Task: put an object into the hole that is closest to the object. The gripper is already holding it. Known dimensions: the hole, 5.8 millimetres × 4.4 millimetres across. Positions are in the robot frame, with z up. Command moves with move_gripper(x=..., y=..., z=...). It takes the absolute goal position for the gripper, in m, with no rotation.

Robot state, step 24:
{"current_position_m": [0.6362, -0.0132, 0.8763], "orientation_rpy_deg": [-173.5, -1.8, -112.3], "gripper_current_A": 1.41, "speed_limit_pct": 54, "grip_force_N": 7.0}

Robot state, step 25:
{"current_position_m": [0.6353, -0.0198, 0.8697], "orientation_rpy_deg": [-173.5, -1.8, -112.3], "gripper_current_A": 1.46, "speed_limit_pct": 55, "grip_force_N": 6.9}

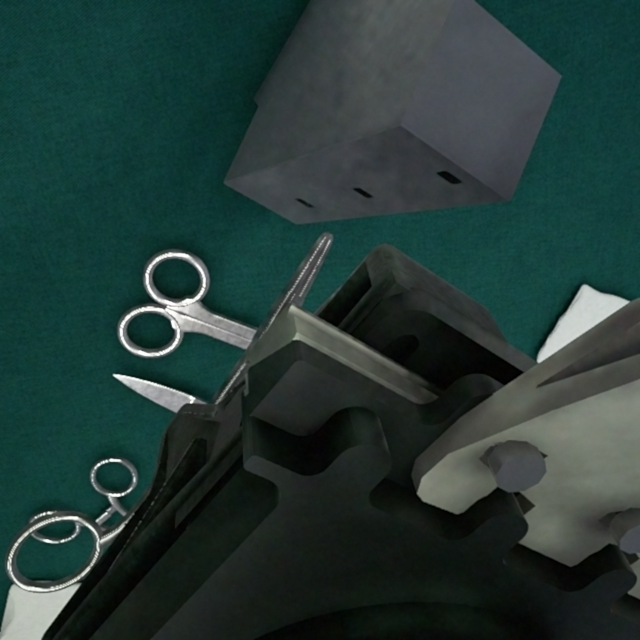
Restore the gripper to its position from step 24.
move_gripper(x=0.6362, y=-0.0132, z=0.8763)
